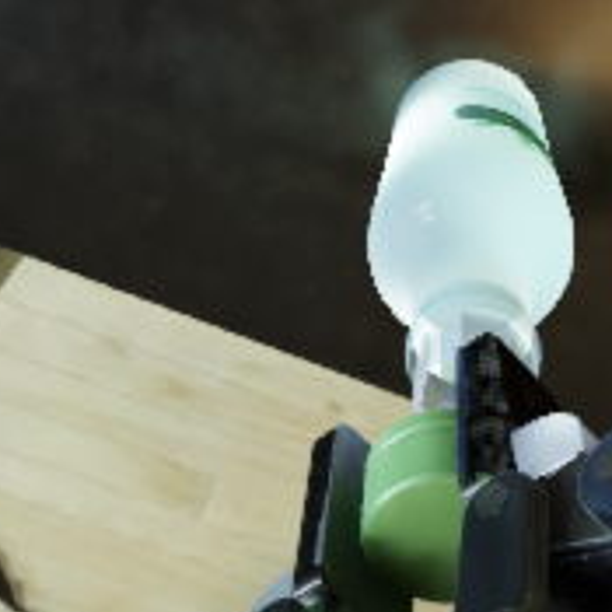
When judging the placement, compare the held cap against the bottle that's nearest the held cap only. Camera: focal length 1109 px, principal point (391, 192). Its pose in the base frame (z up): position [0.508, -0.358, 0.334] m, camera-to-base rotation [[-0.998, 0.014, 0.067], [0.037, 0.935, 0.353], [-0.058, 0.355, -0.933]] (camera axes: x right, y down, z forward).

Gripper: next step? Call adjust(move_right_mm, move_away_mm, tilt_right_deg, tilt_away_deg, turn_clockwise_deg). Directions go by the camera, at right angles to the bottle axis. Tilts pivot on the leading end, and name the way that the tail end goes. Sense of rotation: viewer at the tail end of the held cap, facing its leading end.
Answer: adjust(4.5, -5.3, -1, -6, 0)
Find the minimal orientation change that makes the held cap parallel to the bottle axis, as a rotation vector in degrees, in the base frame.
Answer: [6, 1, 0]
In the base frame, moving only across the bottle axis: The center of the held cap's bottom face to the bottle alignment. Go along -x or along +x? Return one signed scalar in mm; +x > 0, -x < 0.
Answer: -4.6
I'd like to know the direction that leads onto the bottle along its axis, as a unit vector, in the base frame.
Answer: [0.00, 0.00, -1.00]
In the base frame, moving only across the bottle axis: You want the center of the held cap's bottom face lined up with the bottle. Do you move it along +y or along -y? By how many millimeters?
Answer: -y, 5.2 mm
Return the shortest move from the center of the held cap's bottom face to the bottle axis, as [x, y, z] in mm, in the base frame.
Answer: [-4.6, -5.2, 0.0]
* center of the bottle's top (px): (473, 397)
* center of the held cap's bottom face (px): (447, 474)
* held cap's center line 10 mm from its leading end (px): (448, 516)
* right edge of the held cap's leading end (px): (530, 474)
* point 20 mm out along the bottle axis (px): (475, 462)
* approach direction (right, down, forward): [0.06, -0.35, 0.93]
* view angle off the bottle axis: 31.3 deg
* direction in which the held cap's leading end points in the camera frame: [0.04, -0.45, 0.89]
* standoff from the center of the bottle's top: 15.7 mm
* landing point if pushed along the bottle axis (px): (448, 422)
